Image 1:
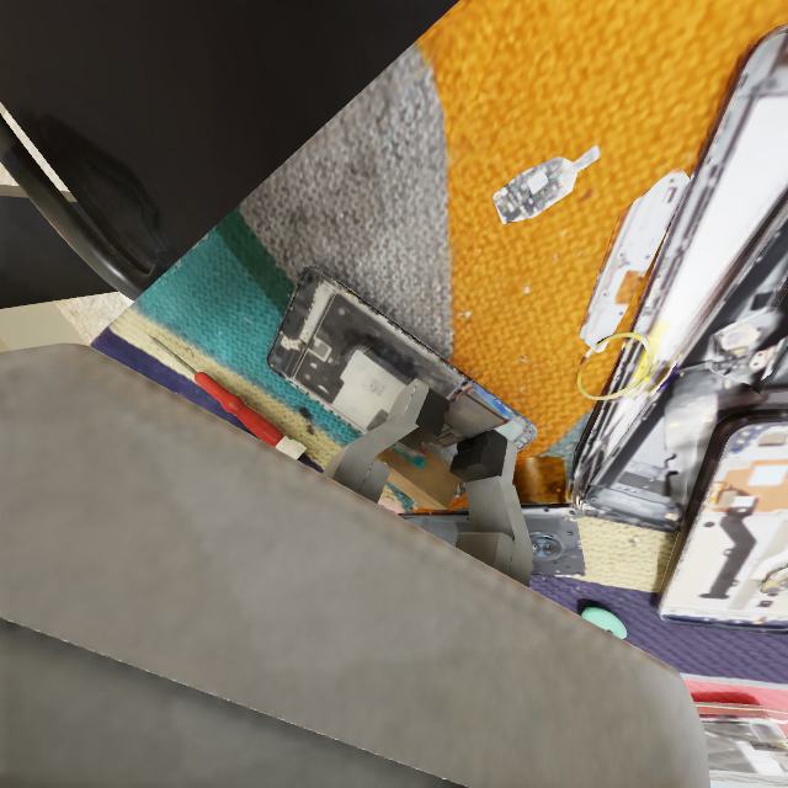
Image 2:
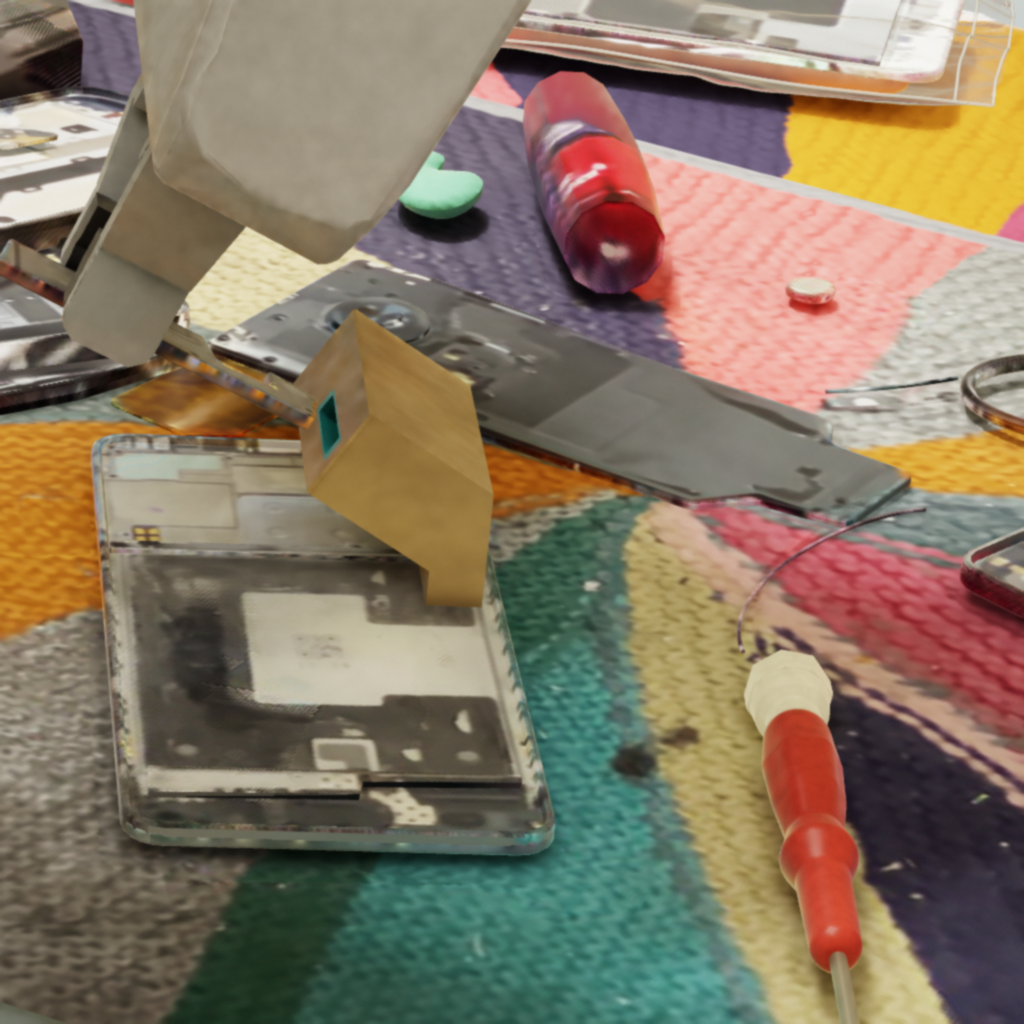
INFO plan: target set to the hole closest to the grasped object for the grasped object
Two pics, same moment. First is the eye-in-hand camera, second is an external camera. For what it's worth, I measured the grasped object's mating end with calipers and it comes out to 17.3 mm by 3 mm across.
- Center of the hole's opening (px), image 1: [406, 452]
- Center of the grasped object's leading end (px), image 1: [401, 448]
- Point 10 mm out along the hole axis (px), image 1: [414, 449]
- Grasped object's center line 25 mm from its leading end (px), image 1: [428, 435]
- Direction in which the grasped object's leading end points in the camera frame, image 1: [-0.44, 0.37, 0.82]
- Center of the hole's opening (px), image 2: [329, 424]
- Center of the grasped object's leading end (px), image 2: [316, 415]
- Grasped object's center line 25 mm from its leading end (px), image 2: [198, 355]
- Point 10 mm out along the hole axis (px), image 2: [286, 396]
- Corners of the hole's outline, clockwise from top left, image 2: [333, 394], [339, 437], [324, 454], [319, 411]
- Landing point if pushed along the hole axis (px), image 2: [335, 428]
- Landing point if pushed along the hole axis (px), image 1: [398, 450]
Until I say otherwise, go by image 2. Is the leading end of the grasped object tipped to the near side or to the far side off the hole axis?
Near side
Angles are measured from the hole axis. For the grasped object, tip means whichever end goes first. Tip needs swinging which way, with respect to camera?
Away from the camera.
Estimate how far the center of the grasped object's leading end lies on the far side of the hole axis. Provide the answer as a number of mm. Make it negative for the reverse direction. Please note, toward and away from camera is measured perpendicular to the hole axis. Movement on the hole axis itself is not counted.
-5
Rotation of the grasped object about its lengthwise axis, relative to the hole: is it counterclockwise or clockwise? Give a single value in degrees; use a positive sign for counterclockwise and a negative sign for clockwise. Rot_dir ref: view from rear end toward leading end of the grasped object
7
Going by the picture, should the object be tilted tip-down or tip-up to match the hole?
tip-down
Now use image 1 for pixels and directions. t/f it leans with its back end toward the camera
false
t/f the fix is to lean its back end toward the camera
true
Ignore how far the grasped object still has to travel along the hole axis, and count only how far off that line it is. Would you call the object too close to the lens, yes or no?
Yes
